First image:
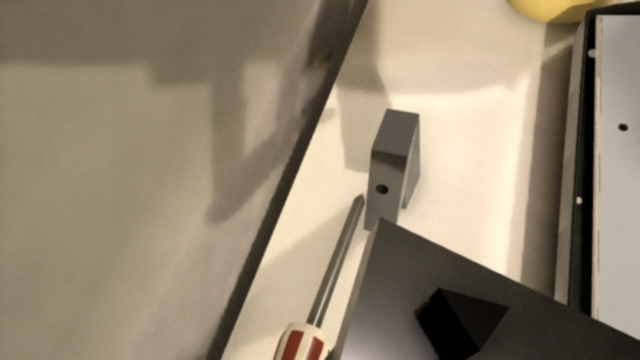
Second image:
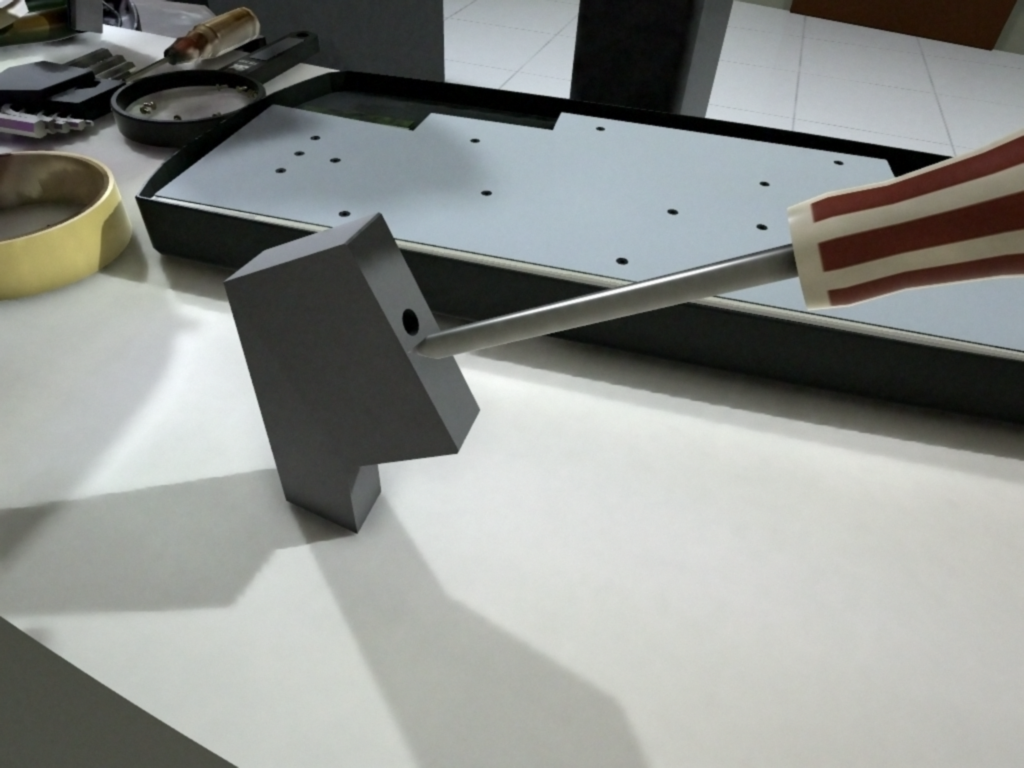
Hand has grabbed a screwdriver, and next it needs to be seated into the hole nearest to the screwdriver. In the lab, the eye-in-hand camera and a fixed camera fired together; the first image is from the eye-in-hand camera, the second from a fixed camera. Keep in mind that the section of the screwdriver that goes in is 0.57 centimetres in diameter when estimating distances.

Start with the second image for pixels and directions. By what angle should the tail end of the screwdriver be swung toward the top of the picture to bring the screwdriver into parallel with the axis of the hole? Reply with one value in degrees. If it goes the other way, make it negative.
-1

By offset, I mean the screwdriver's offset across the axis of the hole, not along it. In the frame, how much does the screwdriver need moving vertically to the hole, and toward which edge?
6.3 mm, toward the top edge

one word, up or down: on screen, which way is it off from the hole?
down

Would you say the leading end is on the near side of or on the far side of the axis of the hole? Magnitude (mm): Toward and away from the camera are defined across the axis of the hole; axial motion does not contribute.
near side, 6.9 mm

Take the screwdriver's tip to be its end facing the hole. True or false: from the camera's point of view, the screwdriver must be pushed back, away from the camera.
True

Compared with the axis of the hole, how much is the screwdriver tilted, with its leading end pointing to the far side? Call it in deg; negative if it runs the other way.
1
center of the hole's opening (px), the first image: (381, 189)
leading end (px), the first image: (362, 192)
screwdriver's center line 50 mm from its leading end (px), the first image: (332, 271)
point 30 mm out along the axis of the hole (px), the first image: (367, 234)
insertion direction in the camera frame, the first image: [0.31, -0.64, 0.70]
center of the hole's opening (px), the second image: (410, 322)
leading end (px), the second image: (407, 352)
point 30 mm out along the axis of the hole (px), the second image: (530, 293)
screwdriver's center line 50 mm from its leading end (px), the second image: (628, 300)
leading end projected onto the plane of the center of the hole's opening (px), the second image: (400, 354)
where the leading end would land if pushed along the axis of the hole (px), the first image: (363, 189)

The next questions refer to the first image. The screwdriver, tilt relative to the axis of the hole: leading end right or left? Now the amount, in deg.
right, 1°

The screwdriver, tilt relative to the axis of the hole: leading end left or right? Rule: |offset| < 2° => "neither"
neither
